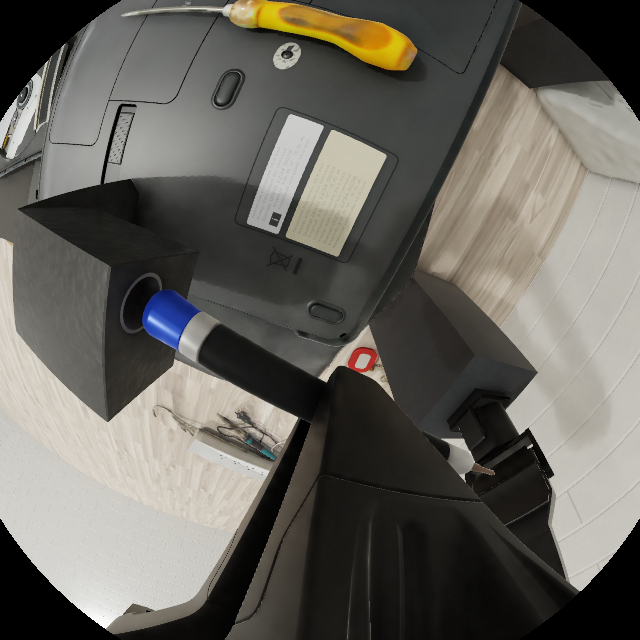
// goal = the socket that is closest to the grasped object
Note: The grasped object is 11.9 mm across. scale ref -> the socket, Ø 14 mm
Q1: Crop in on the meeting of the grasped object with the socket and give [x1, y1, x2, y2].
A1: [80, 200, 320, 440]
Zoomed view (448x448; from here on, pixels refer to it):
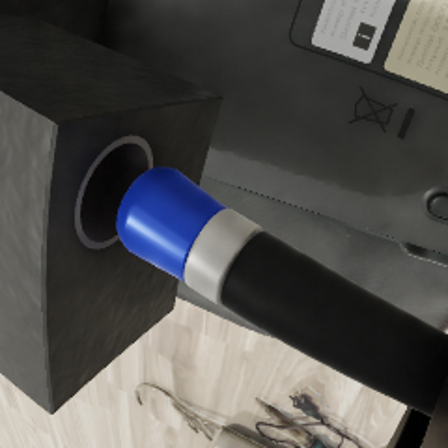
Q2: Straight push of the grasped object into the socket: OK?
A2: No. Tilt the grasped object's rear end 4° toward the top of the picture and 3° toward the viewer, pivoting on its leading end. Then slide it straight in.
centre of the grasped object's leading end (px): (140, 201)
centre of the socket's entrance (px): (116, 193)
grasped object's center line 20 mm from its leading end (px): (266, 282)
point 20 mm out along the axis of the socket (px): (238, 259)
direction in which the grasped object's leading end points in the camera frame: [-0.87, -0.48, -0.09]
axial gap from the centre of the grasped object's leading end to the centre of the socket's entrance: 4 mm
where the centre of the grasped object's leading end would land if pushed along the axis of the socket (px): (116, 188)
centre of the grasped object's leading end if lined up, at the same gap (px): (139, 206)
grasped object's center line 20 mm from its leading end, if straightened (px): (270, 269)
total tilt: 5°
